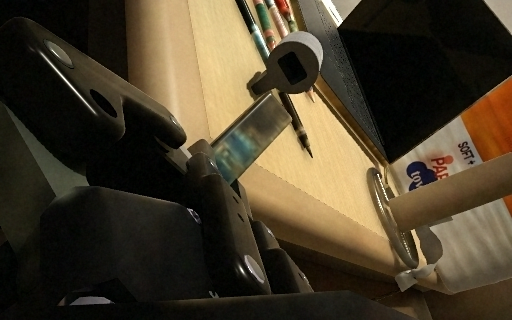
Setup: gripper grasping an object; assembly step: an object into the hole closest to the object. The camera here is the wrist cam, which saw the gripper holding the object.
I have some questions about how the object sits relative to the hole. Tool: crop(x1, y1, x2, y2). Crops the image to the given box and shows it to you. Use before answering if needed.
crop(170, 50, 350, 230)
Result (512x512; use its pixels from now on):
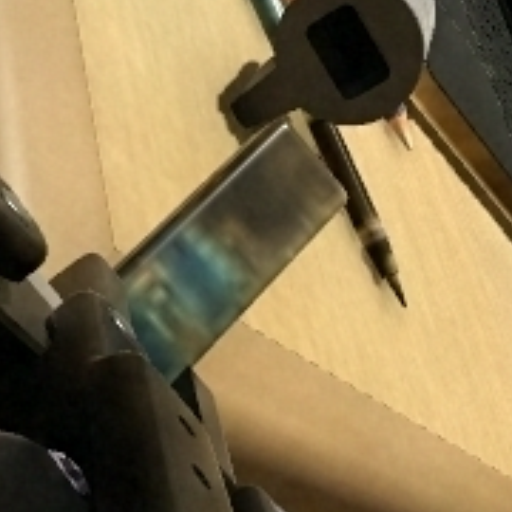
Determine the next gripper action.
Swing the object's back end 26° to the right and 21° toward the top of the picture, pivoting on its leading end. Roll it 9° clockwise, as seen from its back end. Move the object 2.7 mm to the left. Then slide it straight in.
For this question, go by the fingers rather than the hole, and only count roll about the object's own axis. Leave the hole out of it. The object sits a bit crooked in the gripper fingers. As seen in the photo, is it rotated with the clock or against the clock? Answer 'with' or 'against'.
against
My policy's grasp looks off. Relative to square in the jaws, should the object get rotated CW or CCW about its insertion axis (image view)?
CW
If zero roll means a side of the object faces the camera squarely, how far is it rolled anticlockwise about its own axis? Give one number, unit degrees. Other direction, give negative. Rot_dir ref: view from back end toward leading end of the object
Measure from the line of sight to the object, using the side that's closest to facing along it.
-9
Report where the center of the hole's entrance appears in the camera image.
(347, 52)
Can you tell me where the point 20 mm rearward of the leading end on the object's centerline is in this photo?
(233, 235)
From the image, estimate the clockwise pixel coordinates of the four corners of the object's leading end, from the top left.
(253, 133), (286, 111), (355, 195), (319, 213)
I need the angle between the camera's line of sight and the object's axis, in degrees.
54
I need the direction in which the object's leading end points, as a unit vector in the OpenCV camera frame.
[0.60, -0.64, 0.48]
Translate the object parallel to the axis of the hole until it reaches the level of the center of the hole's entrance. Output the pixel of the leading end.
(359, 53)
